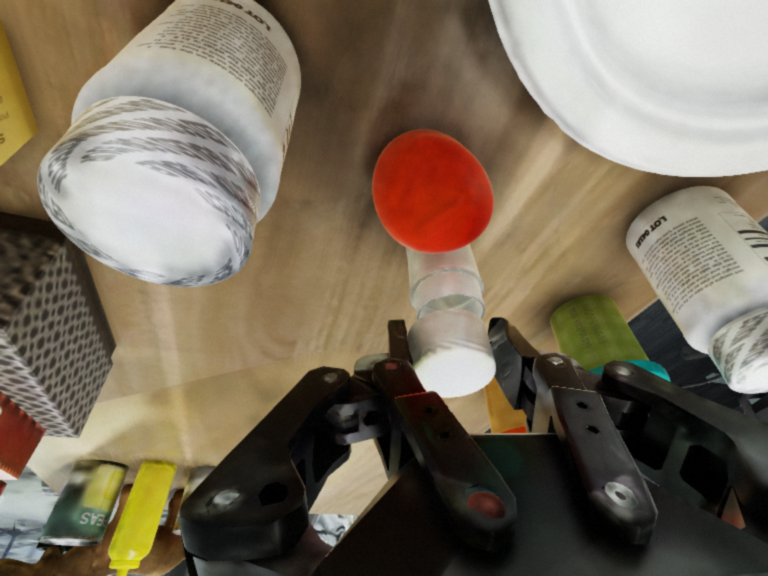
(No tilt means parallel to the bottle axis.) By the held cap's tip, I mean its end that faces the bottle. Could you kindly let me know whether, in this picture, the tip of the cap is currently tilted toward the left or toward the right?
The tip is tilted toward the left.

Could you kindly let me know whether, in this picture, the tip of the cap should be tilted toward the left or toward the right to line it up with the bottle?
The tip should be tilted toward the right.

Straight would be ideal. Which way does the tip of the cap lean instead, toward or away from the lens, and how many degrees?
Away from the lens, 6°

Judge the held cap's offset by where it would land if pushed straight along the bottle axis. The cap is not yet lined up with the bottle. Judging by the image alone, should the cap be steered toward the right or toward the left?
Toward the right

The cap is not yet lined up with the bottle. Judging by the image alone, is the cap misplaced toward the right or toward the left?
Toward the left

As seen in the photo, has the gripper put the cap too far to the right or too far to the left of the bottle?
It has put it too far to the left.
